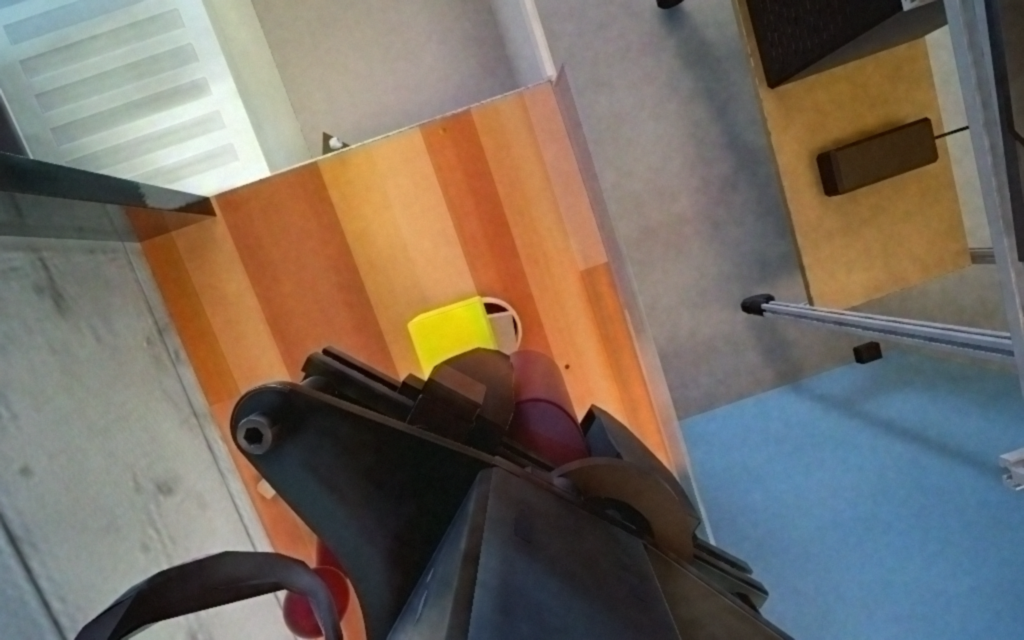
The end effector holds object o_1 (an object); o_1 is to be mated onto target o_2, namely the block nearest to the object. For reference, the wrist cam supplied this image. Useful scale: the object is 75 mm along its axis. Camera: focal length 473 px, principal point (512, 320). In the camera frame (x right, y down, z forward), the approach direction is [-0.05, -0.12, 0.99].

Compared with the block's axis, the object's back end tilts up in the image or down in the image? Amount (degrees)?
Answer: Down, 1°

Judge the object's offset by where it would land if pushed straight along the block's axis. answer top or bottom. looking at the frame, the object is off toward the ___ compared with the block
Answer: top

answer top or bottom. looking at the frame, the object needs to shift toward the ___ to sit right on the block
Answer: bottom

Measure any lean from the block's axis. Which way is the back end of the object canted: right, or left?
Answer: It's canted left.

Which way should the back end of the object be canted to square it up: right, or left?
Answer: It should be canted right.

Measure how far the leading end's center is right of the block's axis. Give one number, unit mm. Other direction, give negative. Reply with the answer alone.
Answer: 22.4

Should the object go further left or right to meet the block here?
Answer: left

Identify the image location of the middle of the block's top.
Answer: (467, 386)

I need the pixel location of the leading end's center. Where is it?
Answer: (527, 383)

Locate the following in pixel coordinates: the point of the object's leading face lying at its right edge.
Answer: (563, 384)

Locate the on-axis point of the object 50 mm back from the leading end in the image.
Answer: (529, 433)

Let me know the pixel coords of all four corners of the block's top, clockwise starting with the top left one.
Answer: (405, 323), (479, 300), (527, 446), (456, 469)

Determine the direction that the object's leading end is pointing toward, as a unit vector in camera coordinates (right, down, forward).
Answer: [0.02, -0.13, 0.99]

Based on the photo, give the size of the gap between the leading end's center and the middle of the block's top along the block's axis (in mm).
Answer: 2.9 mm

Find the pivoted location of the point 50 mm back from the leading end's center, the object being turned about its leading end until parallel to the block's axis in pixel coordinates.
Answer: (543, 430)

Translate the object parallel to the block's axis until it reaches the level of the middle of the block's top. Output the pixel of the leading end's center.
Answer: (526, 381)

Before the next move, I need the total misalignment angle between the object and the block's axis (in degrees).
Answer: 4°
